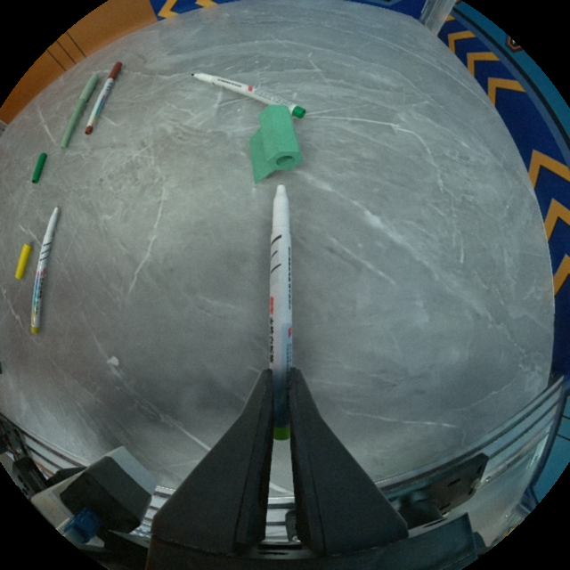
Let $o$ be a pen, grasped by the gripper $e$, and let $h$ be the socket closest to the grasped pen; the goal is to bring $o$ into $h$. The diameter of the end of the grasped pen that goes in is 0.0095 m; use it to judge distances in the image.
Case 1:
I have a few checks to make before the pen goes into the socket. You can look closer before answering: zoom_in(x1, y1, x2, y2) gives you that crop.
zoom_in(220, 130, 330, 240)
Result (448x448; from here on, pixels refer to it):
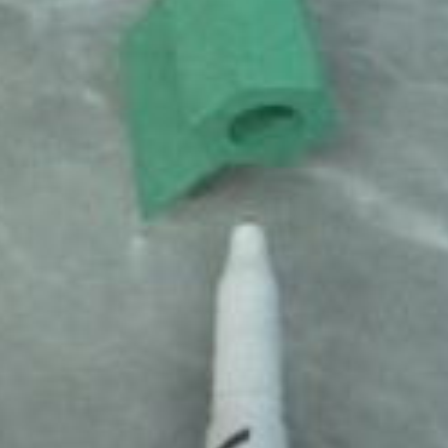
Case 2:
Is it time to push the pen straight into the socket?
Not yet. Tilt the pen's tail end 9° to the right and 8° away from the viewer, pivoting on its leading end. Shift the pen 4.9 mm to the right and 1.4 mm away from the viewer. Then slide it straight in.
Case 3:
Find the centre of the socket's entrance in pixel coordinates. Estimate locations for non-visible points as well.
[265, 127]
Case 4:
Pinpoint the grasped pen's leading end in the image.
[248, 218]
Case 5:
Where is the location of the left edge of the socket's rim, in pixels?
[227, 134]
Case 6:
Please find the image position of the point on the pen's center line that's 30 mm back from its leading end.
[247, 413]
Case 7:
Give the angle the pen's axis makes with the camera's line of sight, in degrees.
53°
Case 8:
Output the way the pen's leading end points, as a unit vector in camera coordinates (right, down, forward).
[0.00, -0.98, 0.20]
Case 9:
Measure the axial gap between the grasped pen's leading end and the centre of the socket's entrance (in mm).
15.7 mm
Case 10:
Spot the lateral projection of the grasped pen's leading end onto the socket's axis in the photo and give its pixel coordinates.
[284, 216]
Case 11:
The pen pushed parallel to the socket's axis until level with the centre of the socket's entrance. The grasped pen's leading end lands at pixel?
[231, 128]
